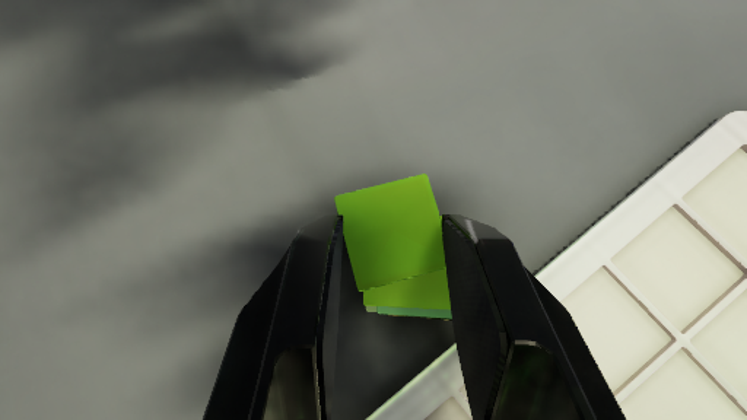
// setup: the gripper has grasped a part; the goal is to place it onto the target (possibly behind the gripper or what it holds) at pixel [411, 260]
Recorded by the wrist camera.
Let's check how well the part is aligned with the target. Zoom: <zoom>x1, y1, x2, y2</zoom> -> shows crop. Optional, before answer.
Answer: <zoom>290, 100, 510, 320</zoom>
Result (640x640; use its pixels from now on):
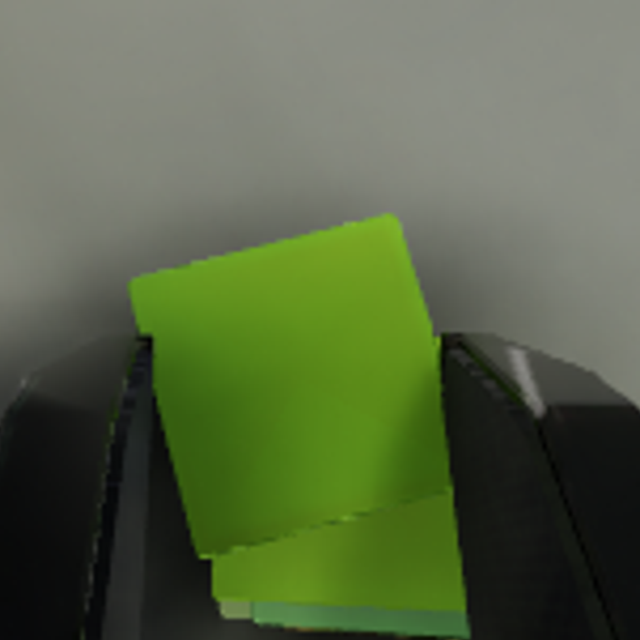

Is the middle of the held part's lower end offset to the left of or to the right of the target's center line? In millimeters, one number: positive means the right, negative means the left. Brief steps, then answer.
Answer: Leading end at [297, 385], target at [351, 466]
Gap along the axis ≈ 6.3 mm
Pushed straight on, it lands at [300, 397]
Its miss has a component of 50.2 px to the left
Scale that way ≈ 10.08 px/mm
Offset = 50.2 / 10.08 = 5.0 mm
Answer: -5.0

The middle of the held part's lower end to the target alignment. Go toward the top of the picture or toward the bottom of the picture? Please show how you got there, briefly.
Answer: Leading end at [297, 385], target at [351, 466]
Gap along the axis ≈ 6.3 mm
Pushed straight on, it lands at [300, 397]
Its miss has a component of 70.3 px toward the top of the picture
Scale that way ≈ 10.06 px/mm
Offset = 70.3 / 10.06 = 7.0 mm
Answer: down

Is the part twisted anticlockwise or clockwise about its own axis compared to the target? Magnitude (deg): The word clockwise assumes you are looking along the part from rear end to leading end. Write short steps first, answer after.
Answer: Across its leading end, its midline runs from [162, 421] to [431, 350]
Matched to the target, that would run from [157, 378] to [437, 392]
So it's rolled about 18° anticlockwise
Answer: 18 deg anticlockwise

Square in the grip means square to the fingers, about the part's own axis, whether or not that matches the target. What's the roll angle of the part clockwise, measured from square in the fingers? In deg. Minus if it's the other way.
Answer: -17
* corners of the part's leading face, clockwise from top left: [127, 288], [391, 221], [473, 485], [198, 561]
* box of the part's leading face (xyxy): [127, 221, 473, 561]
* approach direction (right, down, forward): [0.08, 0.24, 0.97]
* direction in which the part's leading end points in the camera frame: [-0.03, 0.23, 0.97]
